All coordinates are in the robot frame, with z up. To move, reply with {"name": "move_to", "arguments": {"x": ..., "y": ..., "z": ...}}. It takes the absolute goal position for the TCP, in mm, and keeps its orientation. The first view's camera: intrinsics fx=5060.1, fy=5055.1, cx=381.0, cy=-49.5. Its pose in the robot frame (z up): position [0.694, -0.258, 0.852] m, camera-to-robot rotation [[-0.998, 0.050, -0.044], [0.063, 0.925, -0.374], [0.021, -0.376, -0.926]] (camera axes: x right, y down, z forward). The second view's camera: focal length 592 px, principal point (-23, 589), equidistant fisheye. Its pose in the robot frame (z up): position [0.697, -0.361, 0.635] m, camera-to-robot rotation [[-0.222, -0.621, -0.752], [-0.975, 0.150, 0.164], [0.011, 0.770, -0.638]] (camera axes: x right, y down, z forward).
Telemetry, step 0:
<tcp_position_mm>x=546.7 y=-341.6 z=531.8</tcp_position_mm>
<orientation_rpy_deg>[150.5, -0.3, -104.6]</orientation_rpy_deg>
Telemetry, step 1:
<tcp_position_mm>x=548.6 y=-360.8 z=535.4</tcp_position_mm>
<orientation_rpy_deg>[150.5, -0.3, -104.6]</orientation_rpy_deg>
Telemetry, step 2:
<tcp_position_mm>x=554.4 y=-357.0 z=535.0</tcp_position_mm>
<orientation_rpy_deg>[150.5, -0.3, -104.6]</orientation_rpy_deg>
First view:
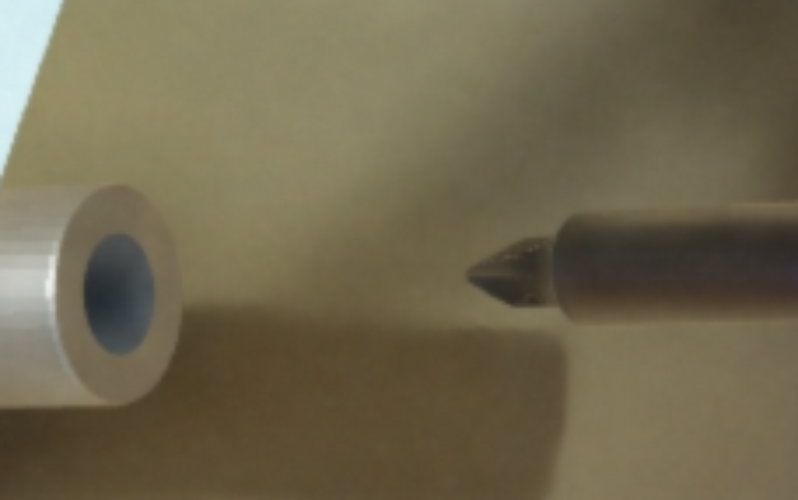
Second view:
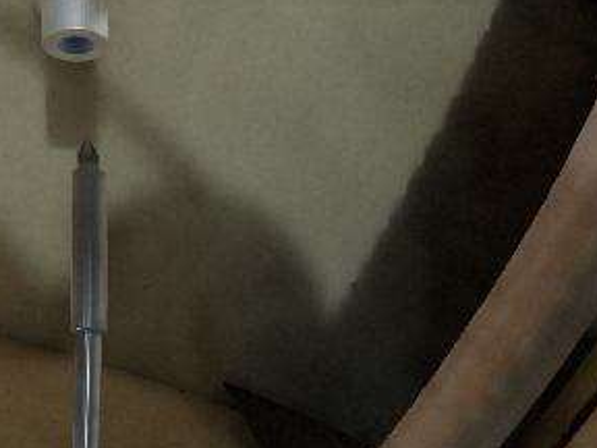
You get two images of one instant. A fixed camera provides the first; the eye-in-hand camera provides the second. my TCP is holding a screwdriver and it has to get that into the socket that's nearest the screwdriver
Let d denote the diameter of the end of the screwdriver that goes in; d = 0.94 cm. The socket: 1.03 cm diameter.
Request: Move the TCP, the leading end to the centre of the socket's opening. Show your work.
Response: Now at x=554.4 y=-357.0 z=535.0
Move by x=28.8 y=-3.3 z=-10.4
x: 554.4 + 28.8 = 583.2
y: -357.0 - 3.3 = -360.3
z: 535.0 - 10.4 = 524.6
Answer: {"name": "move_to", "arguments": {"x": 583.2, "y": -360.3, "z": 524.6}}
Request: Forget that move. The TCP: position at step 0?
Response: x=546.7 y=-341.6 z=531.8
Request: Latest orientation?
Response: [150.5, -0.3, -104.6]
